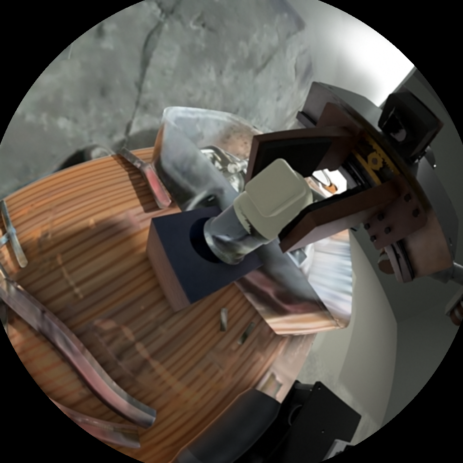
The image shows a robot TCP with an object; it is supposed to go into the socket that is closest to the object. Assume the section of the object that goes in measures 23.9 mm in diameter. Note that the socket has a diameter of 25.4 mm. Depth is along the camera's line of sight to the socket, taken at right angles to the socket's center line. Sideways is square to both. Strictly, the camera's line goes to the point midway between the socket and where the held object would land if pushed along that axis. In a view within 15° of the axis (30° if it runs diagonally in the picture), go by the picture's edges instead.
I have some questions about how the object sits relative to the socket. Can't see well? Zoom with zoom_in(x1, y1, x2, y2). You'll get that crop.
zoom_in(150, 130, 320, 300)
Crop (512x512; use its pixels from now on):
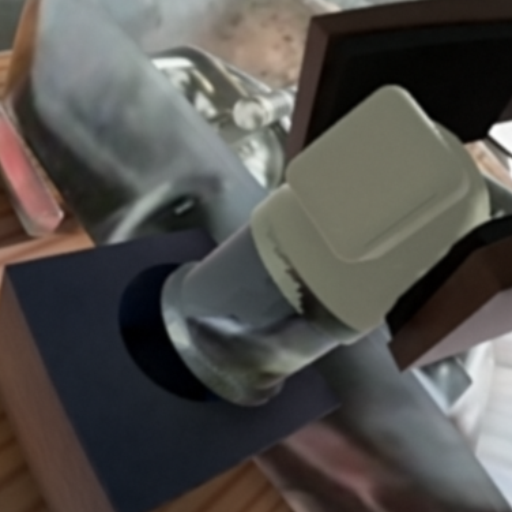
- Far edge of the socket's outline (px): (232, 287)
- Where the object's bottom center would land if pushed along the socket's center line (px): (209, 348)
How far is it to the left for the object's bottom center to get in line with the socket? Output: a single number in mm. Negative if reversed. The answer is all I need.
4.1
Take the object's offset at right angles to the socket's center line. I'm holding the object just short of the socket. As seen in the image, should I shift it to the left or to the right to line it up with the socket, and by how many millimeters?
To the left, 4.1 mm
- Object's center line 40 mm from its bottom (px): (445, 170)
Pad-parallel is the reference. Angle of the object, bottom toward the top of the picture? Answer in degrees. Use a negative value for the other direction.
-2
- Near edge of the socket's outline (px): (147, 377)
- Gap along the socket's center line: 4.9 mm
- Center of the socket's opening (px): (193, 328)
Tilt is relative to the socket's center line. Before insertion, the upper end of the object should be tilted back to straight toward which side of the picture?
Left
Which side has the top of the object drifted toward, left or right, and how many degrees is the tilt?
Right, 9°
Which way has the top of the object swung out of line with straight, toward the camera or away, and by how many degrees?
Away from the camera, 17°
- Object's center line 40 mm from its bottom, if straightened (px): (401, 149)
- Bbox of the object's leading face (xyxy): [162, 269, 276, 405]
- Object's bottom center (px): (223, 334)
